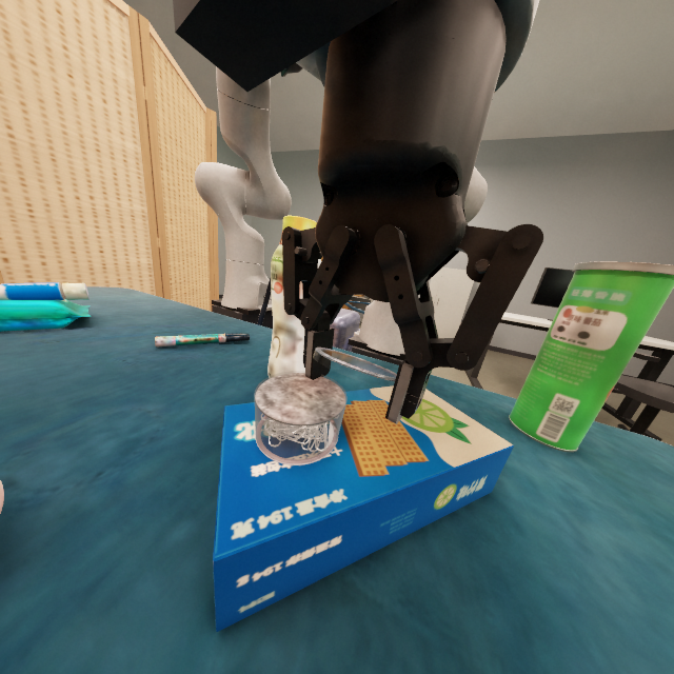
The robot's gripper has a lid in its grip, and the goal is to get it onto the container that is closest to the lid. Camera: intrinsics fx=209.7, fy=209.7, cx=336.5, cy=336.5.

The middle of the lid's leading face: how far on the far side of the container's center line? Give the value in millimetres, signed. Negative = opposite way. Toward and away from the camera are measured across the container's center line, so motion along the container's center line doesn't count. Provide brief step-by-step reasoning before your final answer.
Lower end at (355, 370), container at (302, 393)
Gap along the axis ≈ 16.8 mm
Pushed straight on, it lands at (351, 392)
Its miss has a component of 8.3 px away from the camera
Scale that way ≈ 0.82 px/mm
Offset = 8.3 / 0.82 = 10.1 mm
=> 10.1
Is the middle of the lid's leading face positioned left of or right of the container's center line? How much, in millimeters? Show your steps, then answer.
Lower end at (355, 370), container at (302, 393)
Gap along the axis ≈ 16.8 mm
Pushed straight on, it lands at (351, 392)
Its miss has a component of 48.4 px right
Scale that way ≈ 1.49 px/mm
Offset = 48.4 / 1.49 = 32.5 mm
=> right, 32.5 mm
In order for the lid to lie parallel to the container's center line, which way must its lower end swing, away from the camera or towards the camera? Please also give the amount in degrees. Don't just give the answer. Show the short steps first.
If it were straight, the lid would be seen about 65° from end-on
It's seen about 81° from end-on
Its rear end leans 81 - 65 = 16° away from the camera, so its lower end points towards the camera
=> away, 16°
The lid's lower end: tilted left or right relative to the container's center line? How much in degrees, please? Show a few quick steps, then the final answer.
Lower end at (355, 370)
10 mm back along its center line: (360, 356)
If it were straight, that would be at (358, 357)
The difference has a component of 2.7 px right
At about 1.51 px/mm, that's 2.7 / 1.51 = 1.8 mm
Its rear end leans asin(1.8 / 10) = 10° that way, so its lower end points left
=> left, 10°
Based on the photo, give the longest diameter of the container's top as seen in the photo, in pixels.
93 px
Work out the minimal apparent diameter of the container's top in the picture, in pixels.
53 px
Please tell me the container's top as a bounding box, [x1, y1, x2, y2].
[254, 372, 346, 425]
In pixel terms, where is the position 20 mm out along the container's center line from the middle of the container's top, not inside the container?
(305, 365)
